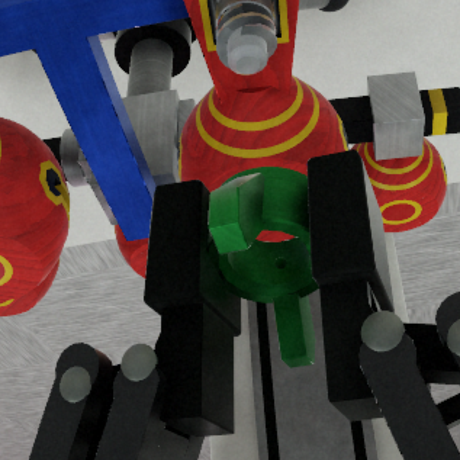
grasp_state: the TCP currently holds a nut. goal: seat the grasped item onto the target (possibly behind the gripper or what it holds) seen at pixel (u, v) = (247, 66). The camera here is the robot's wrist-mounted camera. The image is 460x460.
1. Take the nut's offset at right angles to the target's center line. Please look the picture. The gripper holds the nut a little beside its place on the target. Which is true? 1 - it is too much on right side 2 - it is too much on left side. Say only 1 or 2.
1
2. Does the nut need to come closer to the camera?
Yes.
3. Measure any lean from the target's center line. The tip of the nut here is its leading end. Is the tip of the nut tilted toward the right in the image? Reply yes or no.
yes
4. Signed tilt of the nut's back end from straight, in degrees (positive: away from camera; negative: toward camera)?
-9°
